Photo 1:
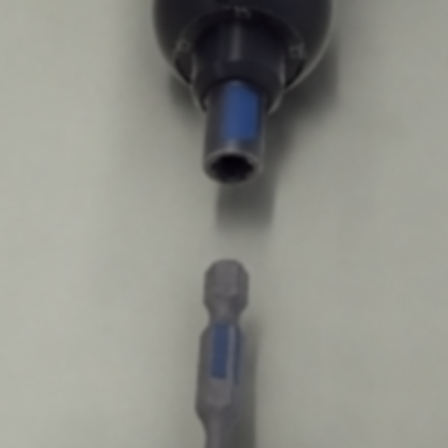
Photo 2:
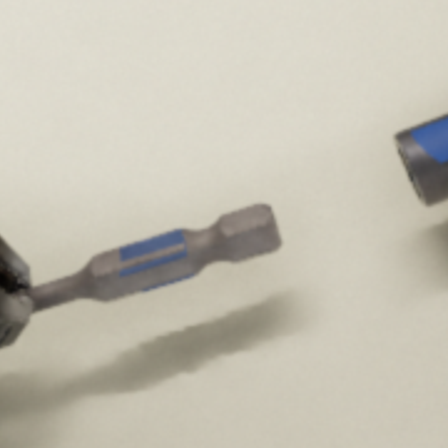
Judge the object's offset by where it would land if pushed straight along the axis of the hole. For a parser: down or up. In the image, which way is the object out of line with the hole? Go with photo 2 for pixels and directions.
down

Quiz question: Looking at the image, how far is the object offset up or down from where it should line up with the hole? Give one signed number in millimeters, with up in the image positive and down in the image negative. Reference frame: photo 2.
-0.6 mm

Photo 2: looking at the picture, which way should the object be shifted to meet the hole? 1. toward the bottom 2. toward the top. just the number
2

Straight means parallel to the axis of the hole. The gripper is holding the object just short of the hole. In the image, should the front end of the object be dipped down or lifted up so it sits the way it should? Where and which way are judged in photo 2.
up

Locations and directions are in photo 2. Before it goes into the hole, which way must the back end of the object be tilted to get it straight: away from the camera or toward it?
The back end must be tilted 3.7° away from the camera.

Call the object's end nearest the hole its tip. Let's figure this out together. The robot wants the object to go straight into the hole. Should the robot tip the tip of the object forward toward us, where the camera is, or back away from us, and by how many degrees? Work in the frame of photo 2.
Forward toward us, 3.7 degrees.
